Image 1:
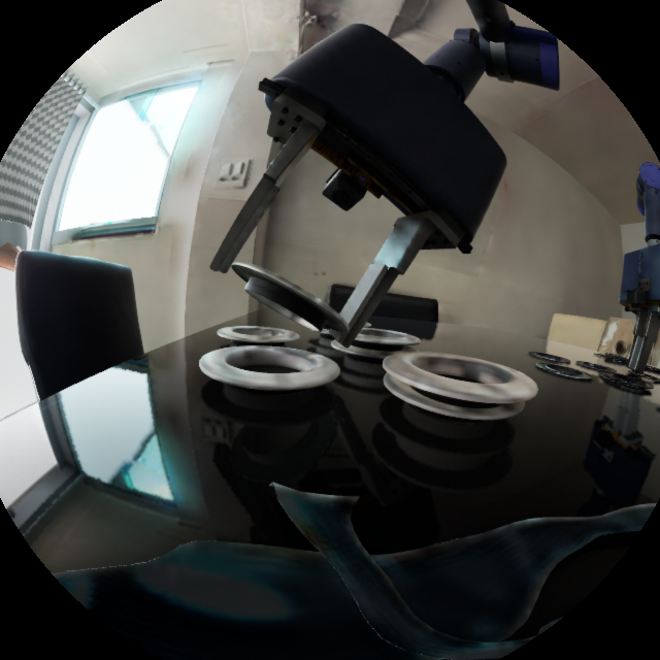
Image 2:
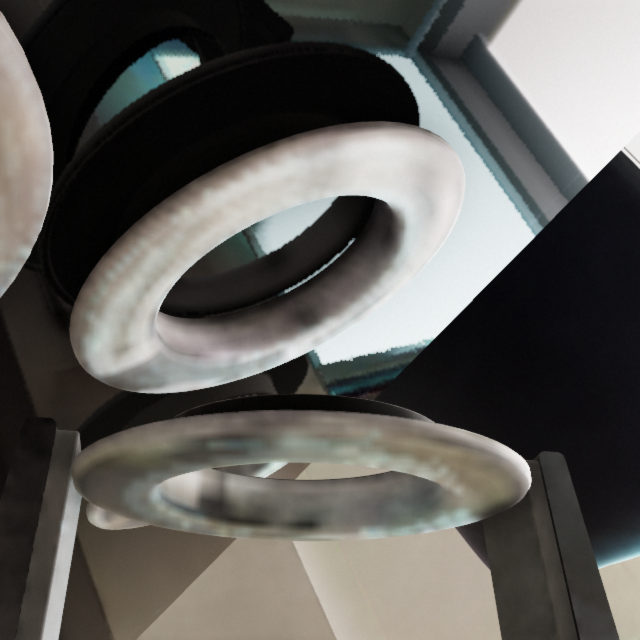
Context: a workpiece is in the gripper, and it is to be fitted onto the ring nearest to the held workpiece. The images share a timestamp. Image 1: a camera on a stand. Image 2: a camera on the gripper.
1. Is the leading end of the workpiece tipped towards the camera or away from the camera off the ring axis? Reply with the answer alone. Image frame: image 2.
away

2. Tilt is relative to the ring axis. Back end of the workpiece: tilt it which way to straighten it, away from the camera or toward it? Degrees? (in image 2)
Away from the camera, 6°

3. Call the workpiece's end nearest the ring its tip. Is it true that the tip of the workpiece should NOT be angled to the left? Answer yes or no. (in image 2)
no

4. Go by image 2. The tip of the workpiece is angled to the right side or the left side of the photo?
It is angled to the right side.

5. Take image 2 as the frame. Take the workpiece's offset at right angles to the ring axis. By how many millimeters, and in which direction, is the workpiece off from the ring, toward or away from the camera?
5.7 mm away from the camera

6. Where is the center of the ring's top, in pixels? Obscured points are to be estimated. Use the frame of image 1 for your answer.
(270, 358)

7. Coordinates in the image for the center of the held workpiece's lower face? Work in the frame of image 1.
(282, 311)

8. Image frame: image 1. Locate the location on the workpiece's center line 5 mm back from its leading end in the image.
(287, 302)

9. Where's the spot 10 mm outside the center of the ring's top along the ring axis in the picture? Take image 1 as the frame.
(271, 337)

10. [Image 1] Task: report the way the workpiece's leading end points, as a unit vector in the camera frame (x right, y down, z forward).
[-0.47, 0.88, -0.11]

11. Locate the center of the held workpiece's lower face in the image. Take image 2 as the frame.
(302, 444)

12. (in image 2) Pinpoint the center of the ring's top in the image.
(286, 291)

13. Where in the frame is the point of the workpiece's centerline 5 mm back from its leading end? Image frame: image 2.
(302, 476)

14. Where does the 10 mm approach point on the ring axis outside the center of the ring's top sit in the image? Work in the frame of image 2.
(314, 344)

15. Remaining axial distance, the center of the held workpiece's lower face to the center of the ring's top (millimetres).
21.6 mm

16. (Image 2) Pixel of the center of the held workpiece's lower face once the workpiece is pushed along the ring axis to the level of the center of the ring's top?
(246, 328)

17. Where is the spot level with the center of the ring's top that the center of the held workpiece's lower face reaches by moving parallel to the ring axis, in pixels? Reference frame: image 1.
(279, 354)

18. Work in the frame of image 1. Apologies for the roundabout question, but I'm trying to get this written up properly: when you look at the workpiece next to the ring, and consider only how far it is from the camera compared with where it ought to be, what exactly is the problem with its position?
It's too far from the camera

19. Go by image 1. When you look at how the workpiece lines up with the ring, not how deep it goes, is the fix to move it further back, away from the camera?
No
